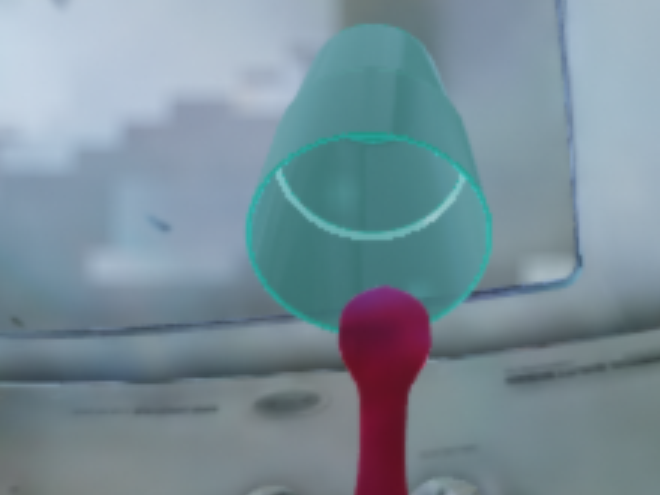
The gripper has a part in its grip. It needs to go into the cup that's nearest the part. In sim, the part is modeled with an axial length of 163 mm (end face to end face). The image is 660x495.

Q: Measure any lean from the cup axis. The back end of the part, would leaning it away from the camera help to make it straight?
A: Yes

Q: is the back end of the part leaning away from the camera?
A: no

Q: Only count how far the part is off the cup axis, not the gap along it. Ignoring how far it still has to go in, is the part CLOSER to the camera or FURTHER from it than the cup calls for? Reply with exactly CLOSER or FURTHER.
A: CLOSER

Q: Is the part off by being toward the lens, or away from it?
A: Toward the lens, 13.2 mm.

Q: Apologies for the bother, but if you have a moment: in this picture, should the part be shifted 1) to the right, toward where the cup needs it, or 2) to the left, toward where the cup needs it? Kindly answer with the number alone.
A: 2

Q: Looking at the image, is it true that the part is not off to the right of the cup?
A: No

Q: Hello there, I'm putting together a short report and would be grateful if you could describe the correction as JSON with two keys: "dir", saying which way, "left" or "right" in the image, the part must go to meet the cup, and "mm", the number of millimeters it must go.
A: {"dir": "left", "mm": 5.8}
